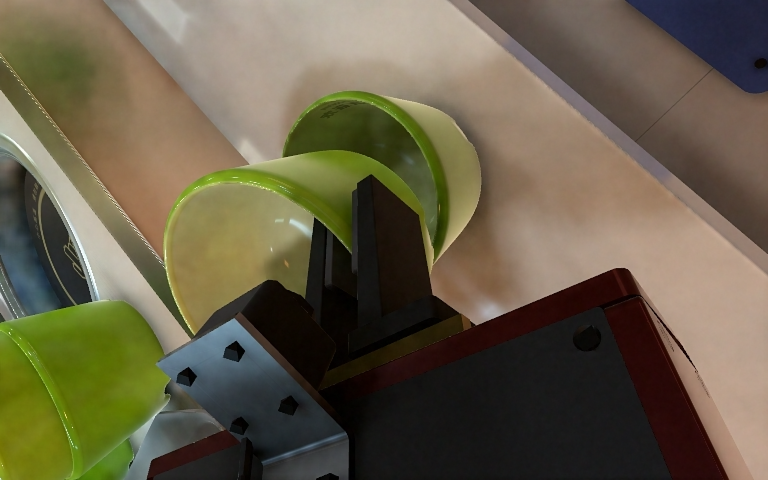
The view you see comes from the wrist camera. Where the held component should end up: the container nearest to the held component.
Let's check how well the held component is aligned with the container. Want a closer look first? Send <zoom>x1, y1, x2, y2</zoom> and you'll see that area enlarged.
<zoom>130, 30, 580, 480</zoom>
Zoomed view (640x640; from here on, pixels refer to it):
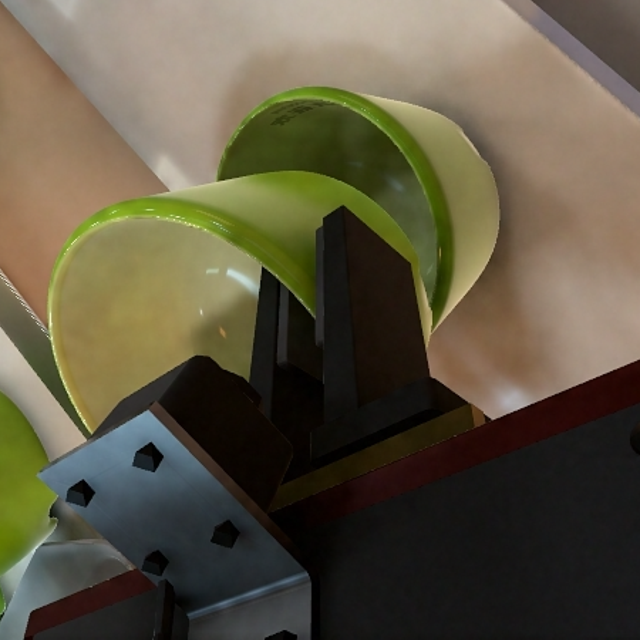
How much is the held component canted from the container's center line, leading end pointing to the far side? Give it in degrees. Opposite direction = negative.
4.8
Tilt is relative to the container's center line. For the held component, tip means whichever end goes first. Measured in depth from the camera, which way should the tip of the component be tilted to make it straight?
Toward the camera
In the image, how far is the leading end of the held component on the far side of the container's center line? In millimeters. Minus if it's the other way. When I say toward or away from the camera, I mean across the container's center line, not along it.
-1.8
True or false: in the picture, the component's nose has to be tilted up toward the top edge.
False
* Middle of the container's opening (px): (314, 241)
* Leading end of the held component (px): (314, 293)
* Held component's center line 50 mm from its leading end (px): (234, 362)
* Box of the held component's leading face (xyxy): [209, 169, 432, 400]
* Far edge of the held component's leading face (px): (229, 326)
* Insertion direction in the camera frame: [0.56, -0.28, 0.78]
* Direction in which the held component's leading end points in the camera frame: [0.42, -0.42, 0.81]
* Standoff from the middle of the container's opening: 13.1 mm
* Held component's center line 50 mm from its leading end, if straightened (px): (212, 339)
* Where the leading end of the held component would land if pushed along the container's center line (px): (335, 283)
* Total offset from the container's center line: 17.6 mm
